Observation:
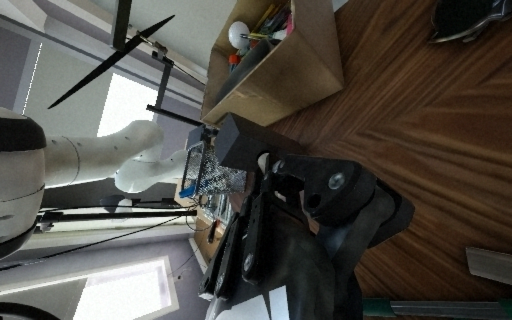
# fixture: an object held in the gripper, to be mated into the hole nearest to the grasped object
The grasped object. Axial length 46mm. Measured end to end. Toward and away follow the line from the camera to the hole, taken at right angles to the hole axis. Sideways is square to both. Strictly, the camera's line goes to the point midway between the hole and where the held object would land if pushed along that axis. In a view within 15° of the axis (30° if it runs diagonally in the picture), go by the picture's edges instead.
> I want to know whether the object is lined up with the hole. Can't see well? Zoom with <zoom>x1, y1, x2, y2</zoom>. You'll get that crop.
<zoom>200, 100, 300, 200</zoom>
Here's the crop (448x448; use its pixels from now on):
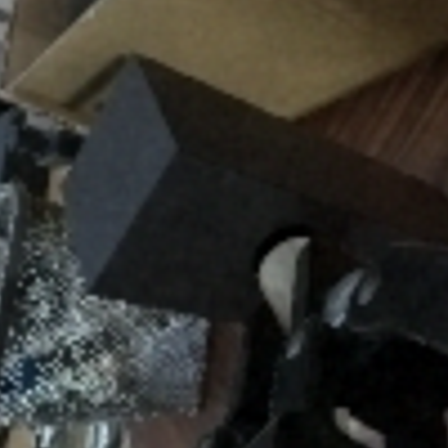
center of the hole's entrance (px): [286, 253]
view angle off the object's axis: 55°
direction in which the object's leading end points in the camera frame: [-0.39, -0.70, 0.60]
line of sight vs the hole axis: 50°
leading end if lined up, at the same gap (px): [291, 262]
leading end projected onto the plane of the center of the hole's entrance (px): [283, 252]
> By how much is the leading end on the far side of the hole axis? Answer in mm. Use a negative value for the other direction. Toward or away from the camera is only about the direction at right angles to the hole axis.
-0.7
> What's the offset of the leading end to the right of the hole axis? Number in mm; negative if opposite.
-0.4
